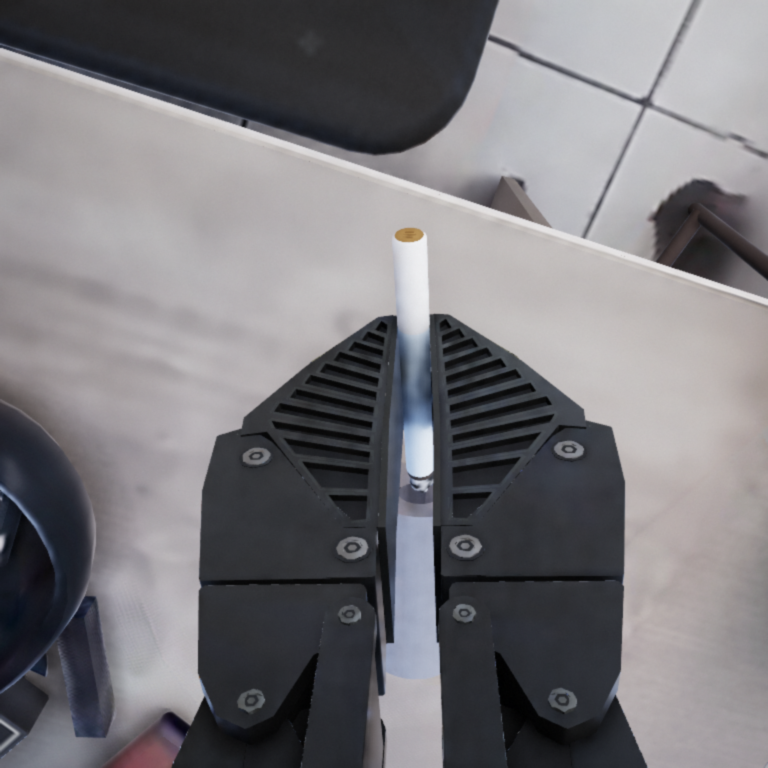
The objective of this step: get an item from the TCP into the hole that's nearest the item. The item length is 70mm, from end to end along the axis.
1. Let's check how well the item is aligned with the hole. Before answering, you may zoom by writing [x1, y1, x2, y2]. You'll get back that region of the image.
[320, 340, 510, 530]
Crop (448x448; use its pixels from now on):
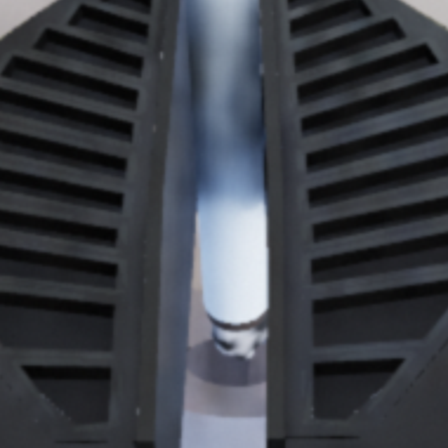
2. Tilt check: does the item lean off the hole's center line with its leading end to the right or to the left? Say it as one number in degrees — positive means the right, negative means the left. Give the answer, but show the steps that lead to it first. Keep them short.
Leading end at (238, 349)
30 mm back along its center line: (228, 129)
If it were straight, that would be at (249, 78)
The difference has a component of 18.5 px to the left
At about 10.49 px/mm, that's 18.5 / 10.49 = 1.8 mm
Its rear end leans asin(1.8 / 30) = 3° that way, so its leading end points to the right
Answer: +3
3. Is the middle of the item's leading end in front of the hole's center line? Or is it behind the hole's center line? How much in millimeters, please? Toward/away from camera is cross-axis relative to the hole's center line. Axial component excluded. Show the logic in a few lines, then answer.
Leading end at (238, 349), hole at (234, 360)
Gap along the axis ≈ 2.5 mm
Pushed straight in, it lands at (238, 370)
Its miss has a component of 9.7 px toward the viewer
Scale that way ≈ 4.76 px/mm
Offset = 9.7 / 4.76 = 2.0 mm
Answer: 2.0 mm in front
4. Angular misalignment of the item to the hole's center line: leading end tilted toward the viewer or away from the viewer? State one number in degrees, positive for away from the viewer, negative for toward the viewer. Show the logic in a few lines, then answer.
If it were straight, the item would be seen about 61° from end-on
It's seen about 43° from end-on
Its rear end leans 61 - 43 = 18° toward the viewer, so its leading end points away from the viewer
Answer: +18
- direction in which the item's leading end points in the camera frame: [0.06, 0.77, 0.64]
